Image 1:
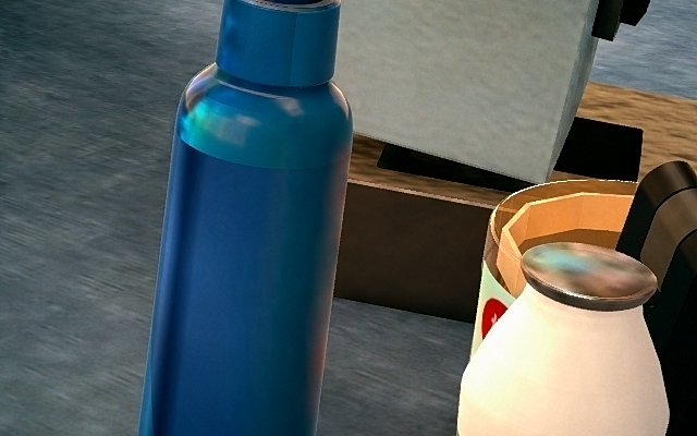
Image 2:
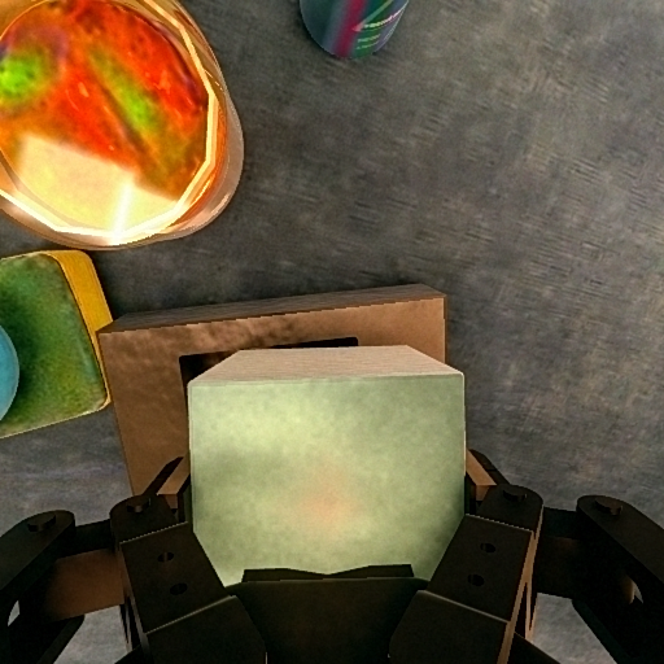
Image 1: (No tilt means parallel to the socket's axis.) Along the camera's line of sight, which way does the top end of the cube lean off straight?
Toward the camera
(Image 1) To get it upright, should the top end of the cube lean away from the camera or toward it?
away
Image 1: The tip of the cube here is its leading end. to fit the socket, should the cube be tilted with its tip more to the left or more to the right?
right
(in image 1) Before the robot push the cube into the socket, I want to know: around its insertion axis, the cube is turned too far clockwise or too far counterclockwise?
Too far clockwise
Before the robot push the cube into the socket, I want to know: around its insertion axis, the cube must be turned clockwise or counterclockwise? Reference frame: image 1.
Counterclockwise
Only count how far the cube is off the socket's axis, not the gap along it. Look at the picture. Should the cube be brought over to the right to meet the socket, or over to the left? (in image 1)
right
